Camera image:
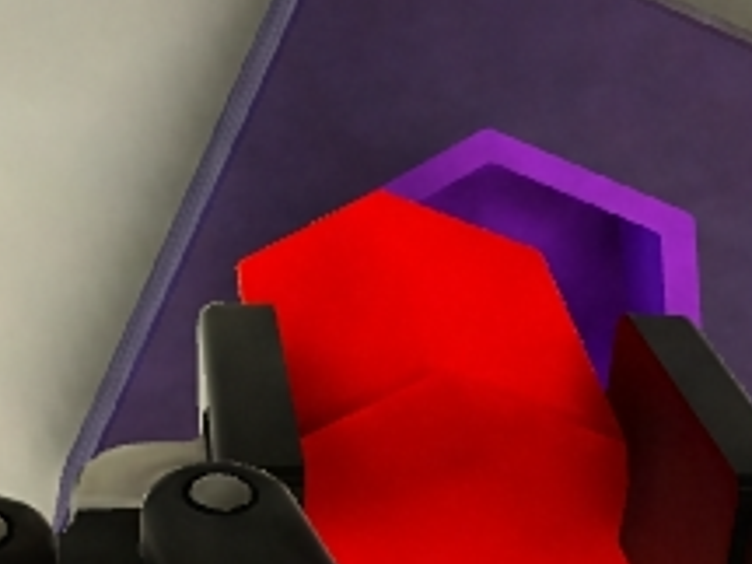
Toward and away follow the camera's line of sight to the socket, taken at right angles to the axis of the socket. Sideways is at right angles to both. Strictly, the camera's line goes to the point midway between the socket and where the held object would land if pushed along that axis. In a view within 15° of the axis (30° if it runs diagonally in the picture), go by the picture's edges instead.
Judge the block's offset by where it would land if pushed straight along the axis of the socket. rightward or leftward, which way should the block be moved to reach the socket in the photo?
rightward
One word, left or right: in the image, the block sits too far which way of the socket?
left
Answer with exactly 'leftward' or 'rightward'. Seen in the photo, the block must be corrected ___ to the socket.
rightward
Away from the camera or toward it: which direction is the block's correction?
Away from the camera.
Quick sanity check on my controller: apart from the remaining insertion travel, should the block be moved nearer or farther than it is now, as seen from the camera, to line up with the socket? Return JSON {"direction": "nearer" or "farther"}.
{"direction": "farther"}
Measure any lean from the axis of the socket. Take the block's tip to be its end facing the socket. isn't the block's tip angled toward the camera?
yes
